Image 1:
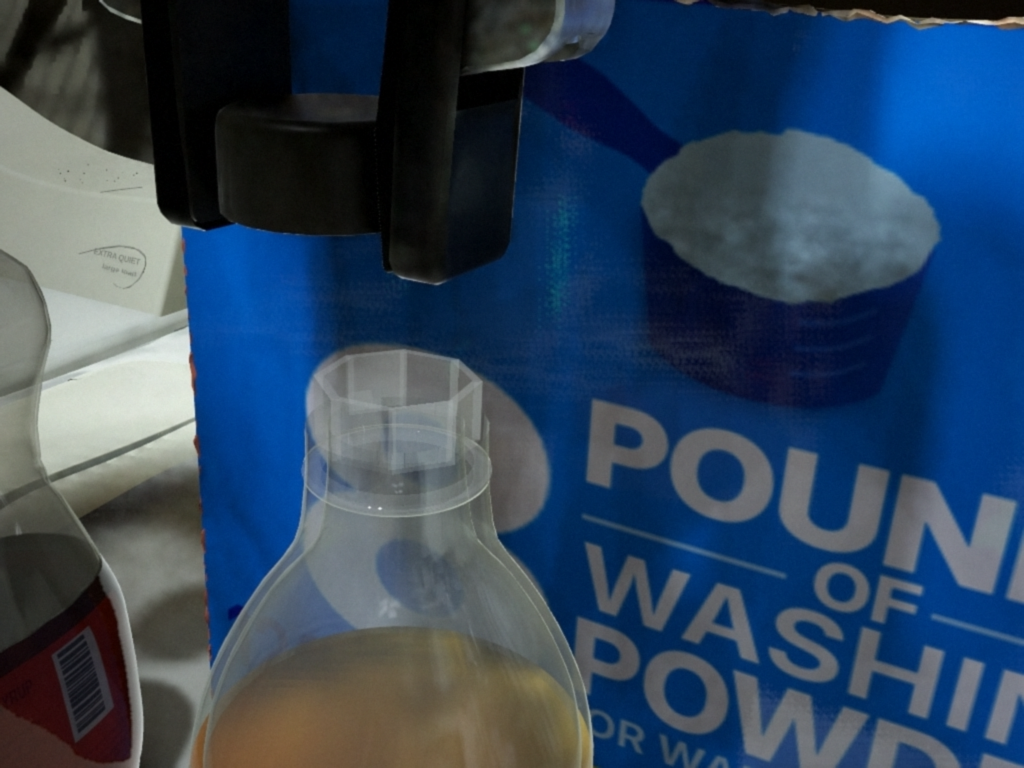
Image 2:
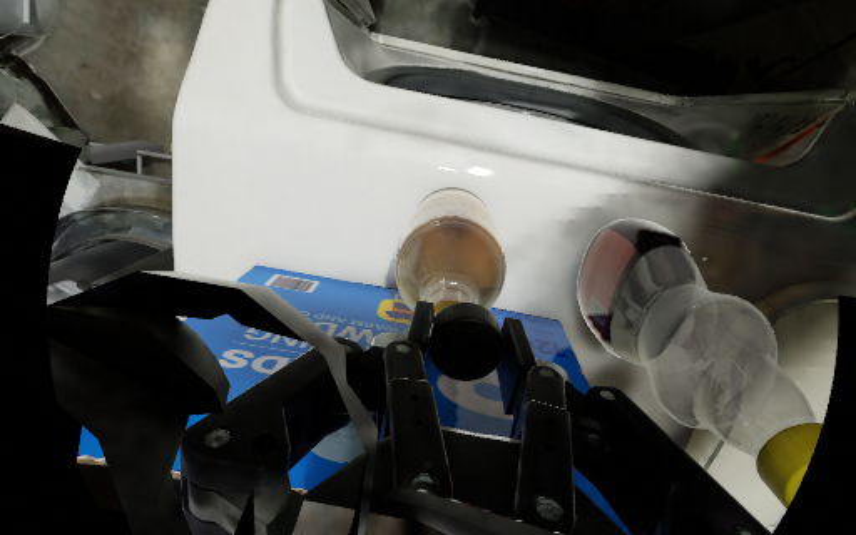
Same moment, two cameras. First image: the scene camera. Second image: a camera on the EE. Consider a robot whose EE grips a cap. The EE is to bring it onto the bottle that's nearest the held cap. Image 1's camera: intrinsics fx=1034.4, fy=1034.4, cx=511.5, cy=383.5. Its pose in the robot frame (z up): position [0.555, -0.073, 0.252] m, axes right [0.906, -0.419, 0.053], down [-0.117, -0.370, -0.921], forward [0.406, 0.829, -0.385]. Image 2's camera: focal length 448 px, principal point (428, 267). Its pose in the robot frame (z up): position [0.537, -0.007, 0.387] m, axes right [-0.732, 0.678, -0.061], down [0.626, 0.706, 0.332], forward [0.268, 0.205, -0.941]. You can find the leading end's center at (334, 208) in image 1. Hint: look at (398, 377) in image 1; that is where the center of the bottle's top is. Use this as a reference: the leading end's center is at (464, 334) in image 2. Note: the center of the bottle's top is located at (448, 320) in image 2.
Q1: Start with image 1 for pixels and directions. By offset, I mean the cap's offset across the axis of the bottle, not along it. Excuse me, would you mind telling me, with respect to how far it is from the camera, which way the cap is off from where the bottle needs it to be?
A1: Too near the camera
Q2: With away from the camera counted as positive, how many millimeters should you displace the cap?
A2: 2.4 mm
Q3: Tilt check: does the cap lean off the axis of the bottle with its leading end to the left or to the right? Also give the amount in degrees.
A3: 1 degree right
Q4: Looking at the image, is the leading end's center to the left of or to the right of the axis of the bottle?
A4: left
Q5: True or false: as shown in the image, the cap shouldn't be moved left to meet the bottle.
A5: True
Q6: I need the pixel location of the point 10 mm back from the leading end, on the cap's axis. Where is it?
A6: (332, 132)
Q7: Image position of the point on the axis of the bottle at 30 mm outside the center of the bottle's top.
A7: (400, 173)
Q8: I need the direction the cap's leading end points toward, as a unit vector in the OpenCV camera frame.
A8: [-0.03, 0.92, 0.38]
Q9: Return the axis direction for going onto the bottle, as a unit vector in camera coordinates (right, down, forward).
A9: [-0.05, 0.92, 0.38]
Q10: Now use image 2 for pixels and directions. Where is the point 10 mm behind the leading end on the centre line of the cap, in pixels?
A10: (465, 346)
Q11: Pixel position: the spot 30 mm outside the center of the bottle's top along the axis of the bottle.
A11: (447, 352)
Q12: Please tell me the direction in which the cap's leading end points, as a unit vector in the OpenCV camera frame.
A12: [0.04, -0.33, 0.94]
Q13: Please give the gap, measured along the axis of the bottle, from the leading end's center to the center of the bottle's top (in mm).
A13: 25.6
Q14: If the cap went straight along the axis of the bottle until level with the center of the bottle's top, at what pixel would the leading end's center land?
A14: (463, 309)
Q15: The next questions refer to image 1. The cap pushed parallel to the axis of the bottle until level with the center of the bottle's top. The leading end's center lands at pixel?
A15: (337, 383)
